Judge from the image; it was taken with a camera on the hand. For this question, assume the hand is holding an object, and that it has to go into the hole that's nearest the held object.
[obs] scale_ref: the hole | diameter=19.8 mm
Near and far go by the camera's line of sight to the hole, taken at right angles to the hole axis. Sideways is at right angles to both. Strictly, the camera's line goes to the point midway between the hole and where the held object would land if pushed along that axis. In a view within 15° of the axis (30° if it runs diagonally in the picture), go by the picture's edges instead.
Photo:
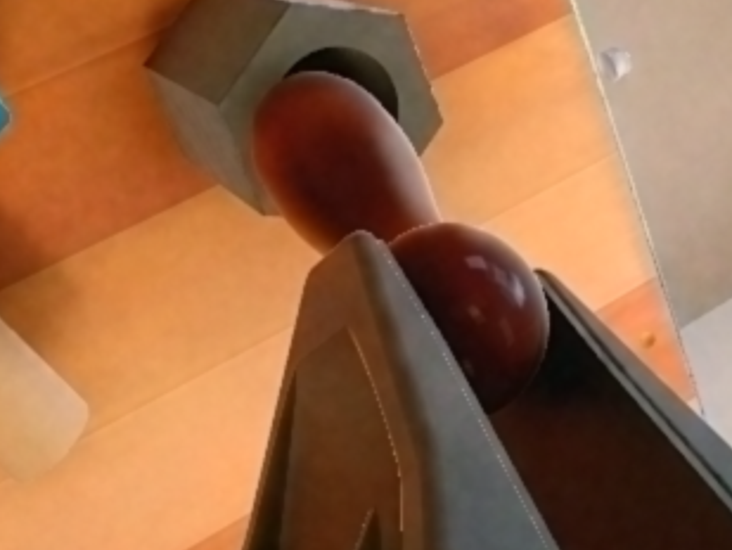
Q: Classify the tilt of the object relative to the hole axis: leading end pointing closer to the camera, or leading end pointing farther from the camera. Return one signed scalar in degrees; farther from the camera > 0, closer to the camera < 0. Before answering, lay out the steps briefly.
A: Leading end at (309, 128)
50 mm back along its center line: (410, 265)
If it were straight, that would be at (472, 208)
The difference has a component of 29.4 px closer to the camera
At about 8.33 px/mm, that's 29.4 / 8.33 = 3.5 mm
Its rear end leans asin(3.5 / 50) = 4° that way, so its leading end points farther from the camera
Answer: 4

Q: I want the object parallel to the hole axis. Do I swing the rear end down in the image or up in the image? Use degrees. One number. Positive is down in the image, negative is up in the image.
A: -9

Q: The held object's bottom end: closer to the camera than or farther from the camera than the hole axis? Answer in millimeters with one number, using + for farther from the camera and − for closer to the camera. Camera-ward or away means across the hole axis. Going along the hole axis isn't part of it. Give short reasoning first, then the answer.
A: Leading end at (309, 128), hole at (335, 114)
Gap along the axis ≈ 3.8 mm
Pushed straight in, it lands at (300, 124)
Its miss has a component of 28.3 px closer to the camera
Scale that way ≈ 6.45 px/mm
Offset = 28.3 / 6.45 = 4.4 mm
Answer: -4.4
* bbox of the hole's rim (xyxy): [270, 46, 398, 182]
